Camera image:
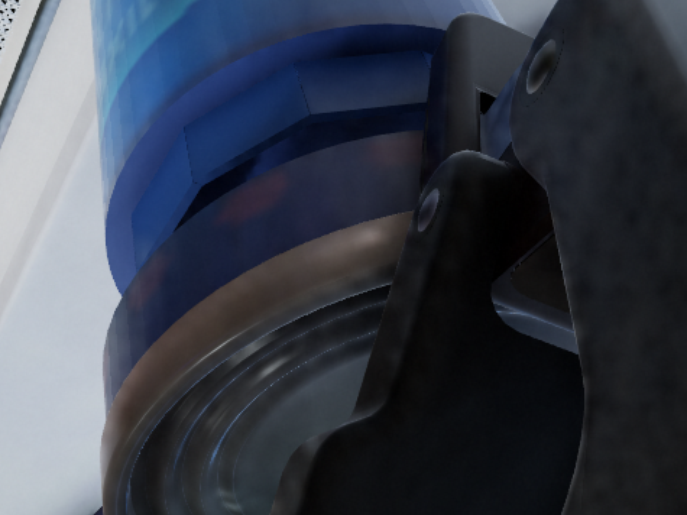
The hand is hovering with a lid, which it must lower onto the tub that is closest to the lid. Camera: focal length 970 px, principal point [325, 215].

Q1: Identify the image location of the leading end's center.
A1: [381, 346]
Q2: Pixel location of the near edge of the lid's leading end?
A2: [316, 150]
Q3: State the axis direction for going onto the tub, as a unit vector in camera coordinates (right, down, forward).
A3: [-0.21, -0.68, 0.71]
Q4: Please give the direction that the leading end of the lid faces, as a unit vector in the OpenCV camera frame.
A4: [-0.21, -0.67, 0.71]
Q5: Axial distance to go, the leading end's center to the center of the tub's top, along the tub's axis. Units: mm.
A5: 13.7 mm
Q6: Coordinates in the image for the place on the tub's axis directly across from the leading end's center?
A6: [387, 358]
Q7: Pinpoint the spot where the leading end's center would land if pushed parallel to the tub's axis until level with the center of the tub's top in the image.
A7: [357, 272]
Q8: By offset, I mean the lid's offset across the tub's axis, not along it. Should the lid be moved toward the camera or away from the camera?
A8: away from the camera
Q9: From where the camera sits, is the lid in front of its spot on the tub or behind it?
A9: in front
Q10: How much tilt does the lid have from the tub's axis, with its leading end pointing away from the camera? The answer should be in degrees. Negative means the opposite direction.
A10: 0
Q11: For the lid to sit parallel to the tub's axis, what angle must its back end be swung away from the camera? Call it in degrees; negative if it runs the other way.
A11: 0
